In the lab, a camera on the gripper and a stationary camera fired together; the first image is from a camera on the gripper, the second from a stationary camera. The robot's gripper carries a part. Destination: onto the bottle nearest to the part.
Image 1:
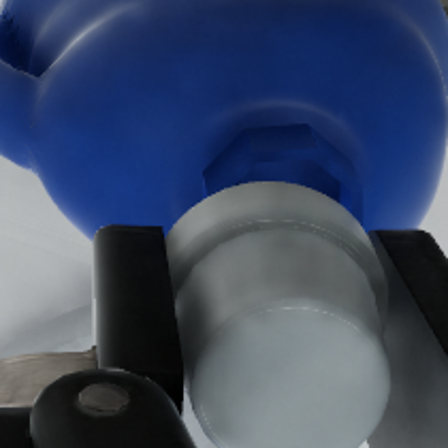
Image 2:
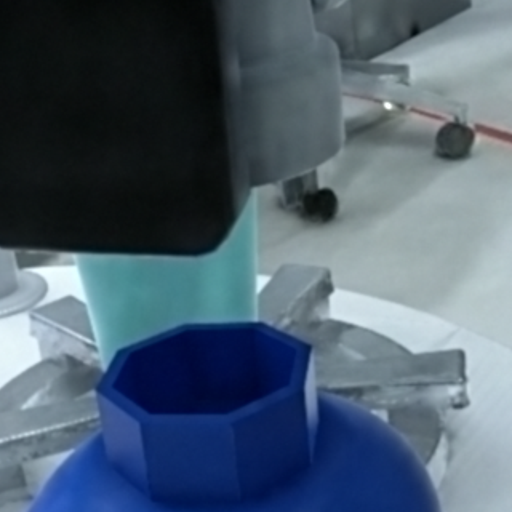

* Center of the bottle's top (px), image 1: (286, 221)
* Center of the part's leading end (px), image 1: (263, 285)
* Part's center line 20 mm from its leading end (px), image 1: (285, 372)
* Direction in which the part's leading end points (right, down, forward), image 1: [0.04, -0.37, 0.93]
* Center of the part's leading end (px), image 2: (202, 153)
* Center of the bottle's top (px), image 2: (205, 368)
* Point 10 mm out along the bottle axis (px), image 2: (192, 266)
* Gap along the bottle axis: 18.5 mm
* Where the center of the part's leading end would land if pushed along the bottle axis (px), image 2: (224, 340)
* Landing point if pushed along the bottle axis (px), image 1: (242, 217)

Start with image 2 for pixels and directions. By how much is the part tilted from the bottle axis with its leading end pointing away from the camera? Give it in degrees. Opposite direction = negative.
-1

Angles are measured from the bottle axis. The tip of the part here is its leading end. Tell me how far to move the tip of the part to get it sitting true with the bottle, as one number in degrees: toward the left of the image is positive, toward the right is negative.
-2°

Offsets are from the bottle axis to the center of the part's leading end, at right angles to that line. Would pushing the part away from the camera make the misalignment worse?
Yes

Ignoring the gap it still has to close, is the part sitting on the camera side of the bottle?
No

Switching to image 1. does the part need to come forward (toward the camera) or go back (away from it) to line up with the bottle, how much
back, 2.3 mm

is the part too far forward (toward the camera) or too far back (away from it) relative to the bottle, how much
too far forward, 2.3 mm

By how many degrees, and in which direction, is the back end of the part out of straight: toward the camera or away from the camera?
2°, toward the camera
